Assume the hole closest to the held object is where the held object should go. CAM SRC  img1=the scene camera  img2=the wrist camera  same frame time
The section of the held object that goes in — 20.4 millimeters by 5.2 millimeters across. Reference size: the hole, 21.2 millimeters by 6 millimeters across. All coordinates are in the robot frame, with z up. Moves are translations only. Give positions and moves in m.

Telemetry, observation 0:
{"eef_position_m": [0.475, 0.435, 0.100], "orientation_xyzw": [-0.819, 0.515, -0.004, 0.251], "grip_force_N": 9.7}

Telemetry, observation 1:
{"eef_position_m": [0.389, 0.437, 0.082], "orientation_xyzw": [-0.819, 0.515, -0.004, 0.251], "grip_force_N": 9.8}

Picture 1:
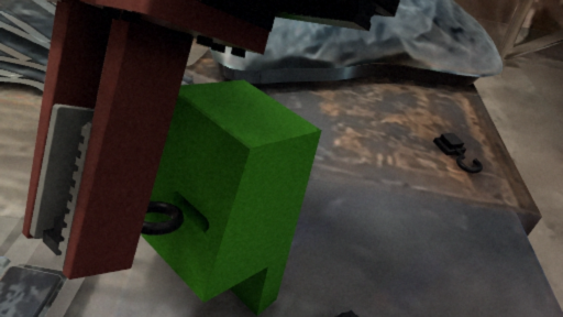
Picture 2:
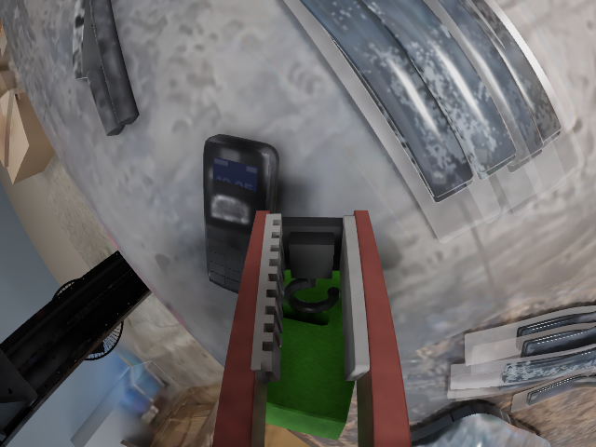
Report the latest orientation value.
[-0.819, 0.515, -0.004, 0.251]
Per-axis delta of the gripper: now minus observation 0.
[-0.086, 0.002, -0.018]
